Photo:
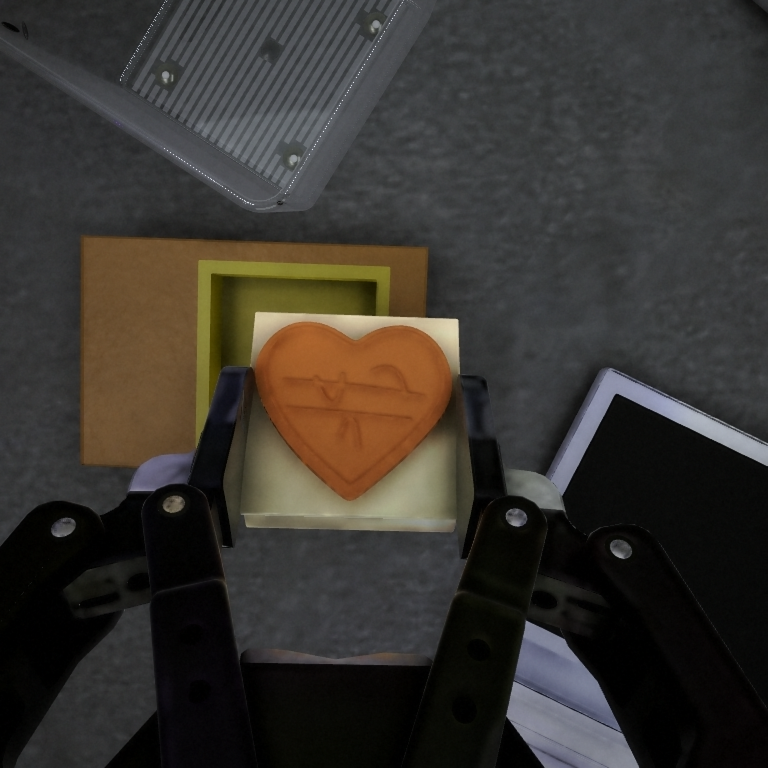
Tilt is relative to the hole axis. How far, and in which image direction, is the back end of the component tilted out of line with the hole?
4.9° to the right

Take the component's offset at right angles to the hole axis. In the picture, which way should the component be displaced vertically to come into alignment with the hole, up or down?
Up

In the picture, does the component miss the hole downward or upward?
It misses downward in the picture.

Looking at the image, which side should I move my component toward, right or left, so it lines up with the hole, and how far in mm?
Left, 23 mm

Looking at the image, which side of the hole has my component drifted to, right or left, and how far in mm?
Right, 23 mm

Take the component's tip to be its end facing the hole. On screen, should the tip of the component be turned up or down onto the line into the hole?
up
